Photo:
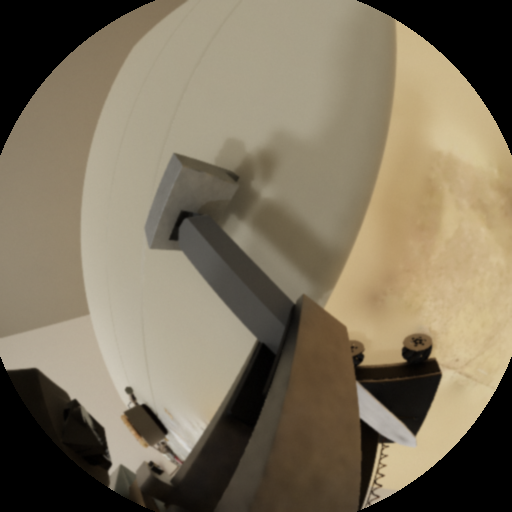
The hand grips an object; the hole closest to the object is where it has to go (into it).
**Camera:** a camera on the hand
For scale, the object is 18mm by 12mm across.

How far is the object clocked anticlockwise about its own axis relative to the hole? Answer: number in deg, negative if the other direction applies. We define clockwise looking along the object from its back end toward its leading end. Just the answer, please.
11
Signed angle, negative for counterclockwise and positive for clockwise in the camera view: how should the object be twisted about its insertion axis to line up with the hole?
11°
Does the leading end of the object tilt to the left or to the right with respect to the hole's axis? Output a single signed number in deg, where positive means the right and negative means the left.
-10
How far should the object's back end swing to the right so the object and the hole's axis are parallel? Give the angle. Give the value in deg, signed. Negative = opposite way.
-10
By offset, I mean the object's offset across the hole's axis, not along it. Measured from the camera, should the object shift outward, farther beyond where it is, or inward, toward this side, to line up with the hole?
Outward
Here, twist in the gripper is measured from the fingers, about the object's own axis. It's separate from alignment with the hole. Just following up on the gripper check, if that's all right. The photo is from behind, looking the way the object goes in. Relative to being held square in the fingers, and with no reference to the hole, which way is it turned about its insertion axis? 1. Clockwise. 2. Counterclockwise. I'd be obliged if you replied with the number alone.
2
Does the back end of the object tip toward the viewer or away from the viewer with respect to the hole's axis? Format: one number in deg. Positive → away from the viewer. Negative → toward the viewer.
9
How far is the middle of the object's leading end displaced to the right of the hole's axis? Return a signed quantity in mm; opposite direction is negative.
2.0
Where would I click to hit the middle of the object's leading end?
(189, 226)
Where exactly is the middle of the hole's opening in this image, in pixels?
(185, 227)
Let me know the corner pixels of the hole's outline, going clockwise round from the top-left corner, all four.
(181, 210), (202, 214), (189, 241), (168, 240)
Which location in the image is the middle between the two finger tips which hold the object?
(300, 334)
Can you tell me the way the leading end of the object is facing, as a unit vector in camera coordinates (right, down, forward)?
[-0.68, -0.67, 0.30]
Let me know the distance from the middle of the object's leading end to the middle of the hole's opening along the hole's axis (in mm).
4.4
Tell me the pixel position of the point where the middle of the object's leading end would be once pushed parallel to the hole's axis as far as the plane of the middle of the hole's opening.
(186, 221)
